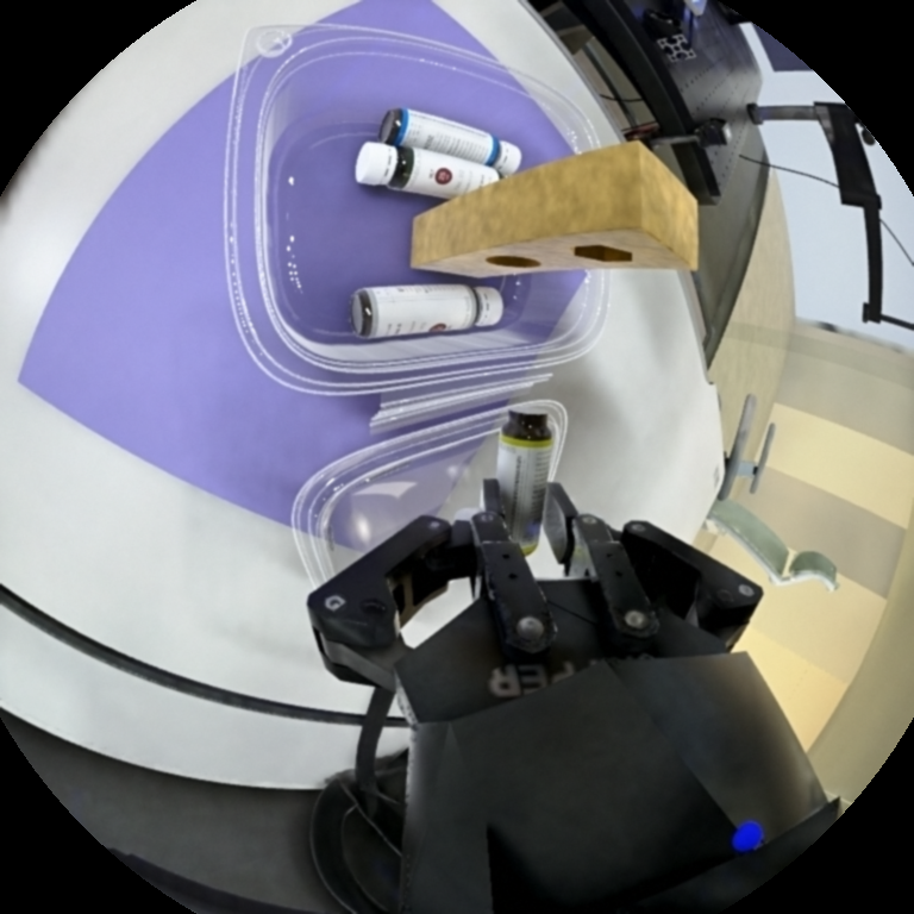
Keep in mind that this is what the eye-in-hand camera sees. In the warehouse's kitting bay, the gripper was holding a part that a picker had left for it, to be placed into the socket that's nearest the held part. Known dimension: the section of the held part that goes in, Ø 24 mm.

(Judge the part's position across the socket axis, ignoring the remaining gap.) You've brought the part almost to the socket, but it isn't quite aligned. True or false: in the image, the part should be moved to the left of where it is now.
True
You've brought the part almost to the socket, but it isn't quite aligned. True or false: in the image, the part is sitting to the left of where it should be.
False
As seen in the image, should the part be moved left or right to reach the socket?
Left
